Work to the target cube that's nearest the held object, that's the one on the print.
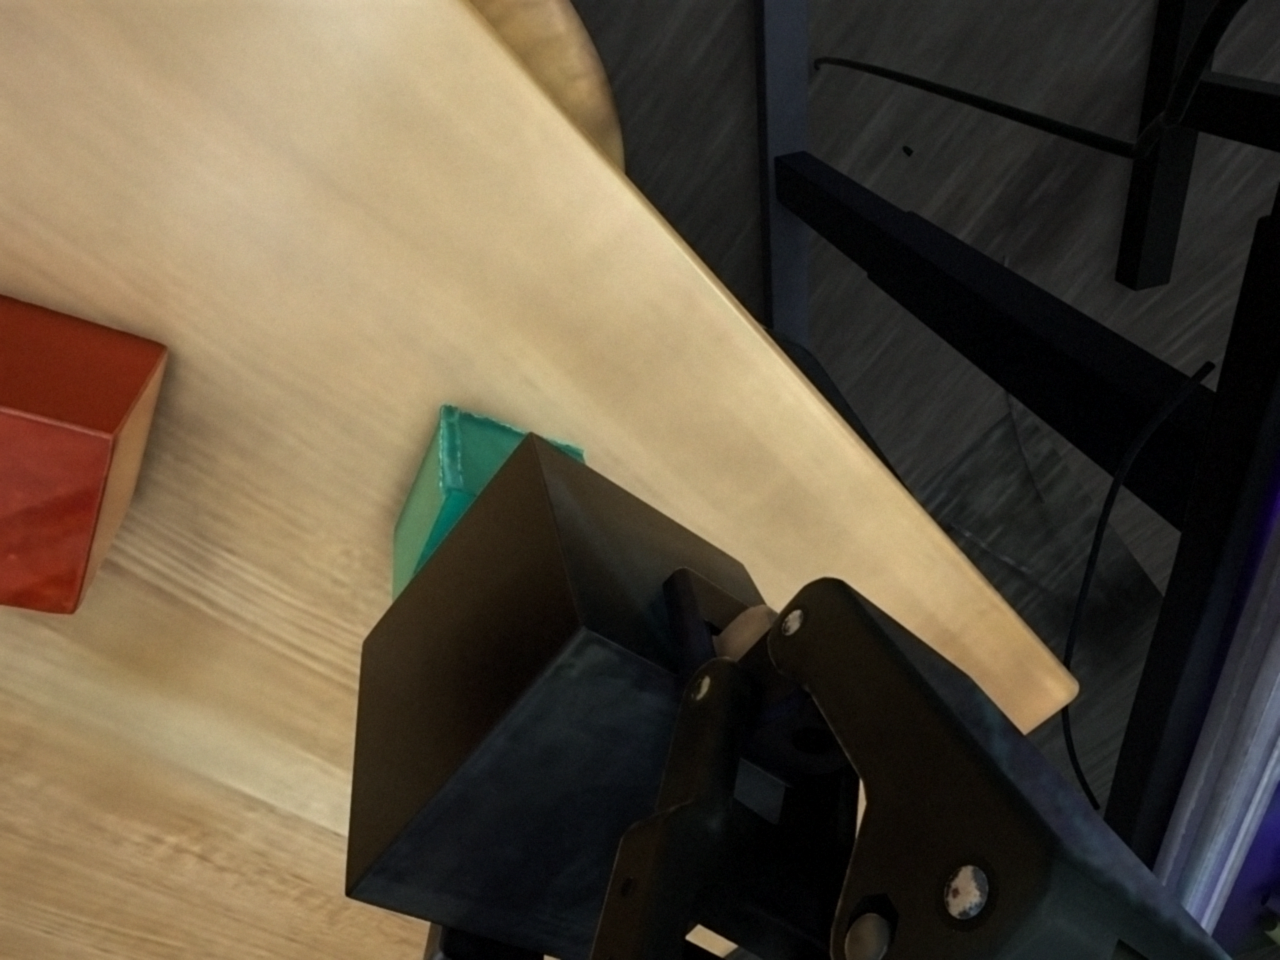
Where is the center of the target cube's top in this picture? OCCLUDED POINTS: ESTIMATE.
x=499, y=579
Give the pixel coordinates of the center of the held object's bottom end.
x=559, y=601
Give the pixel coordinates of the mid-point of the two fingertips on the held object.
x=602, y=703
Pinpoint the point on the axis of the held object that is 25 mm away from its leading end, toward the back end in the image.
x=575, y=670
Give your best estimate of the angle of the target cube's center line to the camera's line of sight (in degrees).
36.9
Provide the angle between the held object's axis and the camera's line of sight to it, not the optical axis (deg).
37.5
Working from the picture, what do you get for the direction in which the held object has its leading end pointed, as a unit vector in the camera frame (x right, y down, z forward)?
[-0.22, -0.48, 0.85]
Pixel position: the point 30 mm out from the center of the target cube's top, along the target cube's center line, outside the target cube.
x=510, y=656
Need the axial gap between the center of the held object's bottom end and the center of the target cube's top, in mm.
21
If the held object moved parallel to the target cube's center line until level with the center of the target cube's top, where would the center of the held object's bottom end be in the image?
x=547, y=551
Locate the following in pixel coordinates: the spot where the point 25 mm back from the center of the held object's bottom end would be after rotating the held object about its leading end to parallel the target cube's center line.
x=576, y=672
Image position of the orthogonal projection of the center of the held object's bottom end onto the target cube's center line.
x=506, y=630
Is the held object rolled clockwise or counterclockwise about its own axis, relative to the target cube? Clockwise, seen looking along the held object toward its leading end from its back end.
clockwise
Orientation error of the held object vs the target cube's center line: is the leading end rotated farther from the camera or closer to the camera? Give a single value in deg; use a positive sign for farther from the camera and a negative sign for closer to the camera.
1.4
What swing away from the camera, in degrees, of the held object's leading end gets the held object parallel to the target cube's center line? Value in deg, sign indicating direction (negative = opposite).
-1.4
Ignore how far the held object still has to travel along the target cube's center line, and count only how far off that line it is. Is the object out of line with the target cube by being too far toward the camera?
Yes
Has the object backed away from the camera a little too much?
No
